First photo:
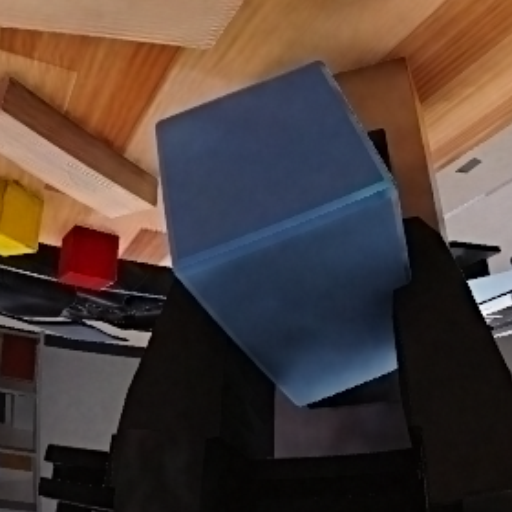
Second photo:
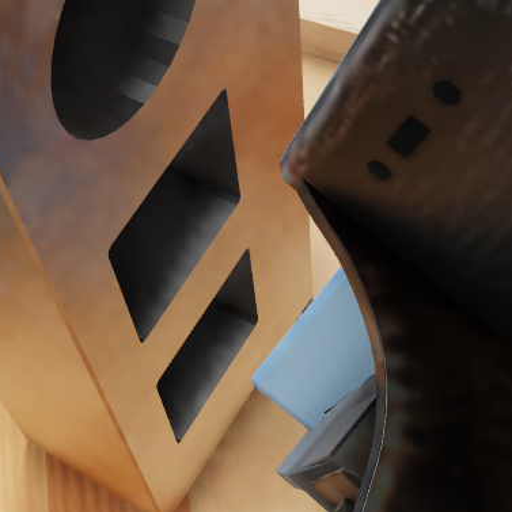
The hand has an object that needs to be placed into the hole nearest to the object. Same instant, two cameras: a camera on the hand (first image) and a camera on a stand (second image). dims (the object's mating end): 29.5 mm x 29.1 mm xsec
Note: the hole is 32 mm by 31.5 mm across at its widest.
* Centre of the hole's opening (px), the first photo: [358, 345]
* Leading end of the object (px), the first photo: [338, 328]
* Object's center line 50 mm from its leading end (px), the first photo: [276, 200]
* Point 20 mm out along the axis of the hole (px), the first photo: [336, 336]
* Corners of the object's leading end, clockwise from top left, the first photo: [261, 298], [373, 254], [424, 358], [298, 409]
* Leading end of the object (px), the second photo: [318, 304]
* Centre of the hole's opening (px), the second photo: [181, 222]
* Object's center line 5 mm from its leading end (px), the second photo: [347, 326]
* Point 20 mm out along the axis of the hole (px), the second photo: [298, 278]
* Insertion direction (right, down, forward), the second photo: [-0.78, -0.41, 0.48]
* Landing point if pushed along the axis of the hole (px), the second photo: [175, 235]
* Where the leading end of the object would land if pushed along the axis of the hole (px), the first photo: [364, 340]

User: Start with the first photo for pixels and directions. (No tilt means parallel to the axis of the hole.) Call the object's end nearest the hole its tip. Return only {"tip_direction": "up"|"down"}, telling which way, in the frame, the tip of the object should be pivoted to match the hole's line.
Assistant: {"tip_direction": "up"}

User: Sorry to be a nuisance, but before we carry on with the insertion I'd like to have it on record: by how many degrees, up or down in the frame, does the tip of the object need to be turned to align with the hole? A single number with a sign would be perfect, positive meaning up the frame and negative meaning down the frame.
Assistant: +14.8°

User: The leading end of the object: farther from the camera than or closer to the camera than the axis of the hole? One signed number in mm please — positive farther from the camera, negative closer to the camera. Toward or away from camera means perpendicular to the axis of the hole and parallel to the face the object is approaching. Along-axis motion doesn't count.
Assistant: -1

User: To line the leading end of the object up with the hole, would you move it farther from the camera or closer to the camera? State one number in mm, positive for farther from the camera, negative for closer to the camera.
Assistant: 1

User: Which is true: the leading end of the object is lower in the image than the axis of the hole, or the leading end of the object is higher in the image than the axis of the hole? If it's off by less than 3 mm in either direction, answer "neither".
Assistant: neither

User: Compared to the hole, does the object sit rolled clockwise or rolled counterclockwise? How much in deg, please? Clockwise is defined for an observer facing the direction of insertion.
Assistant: Counterclockwise, 17.8 deg

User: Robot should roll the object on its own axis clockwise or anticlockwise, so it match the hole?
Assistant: clockwise
